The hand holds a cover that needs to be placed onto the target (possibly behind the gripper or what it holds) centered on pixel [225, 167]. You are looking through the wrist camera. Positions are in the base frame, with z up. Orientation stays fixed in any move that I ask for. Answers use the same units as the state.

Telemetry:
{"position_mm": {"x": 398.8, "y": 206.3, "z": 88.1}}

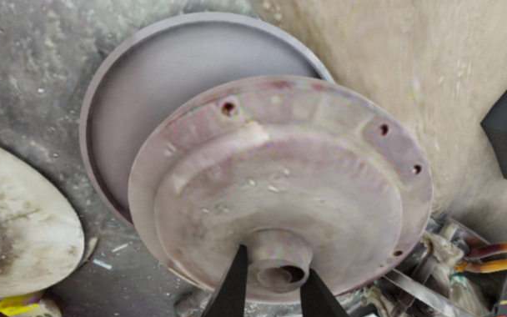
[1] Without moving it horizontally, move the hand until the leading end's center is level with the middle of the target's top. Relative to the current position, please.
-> {"x": 0.0, "y": 0.0, "z": -25.0}
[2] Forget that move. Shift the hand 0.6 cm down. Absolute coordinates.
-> {"x": 398.8, "y": 206.3, "z": 82.1}
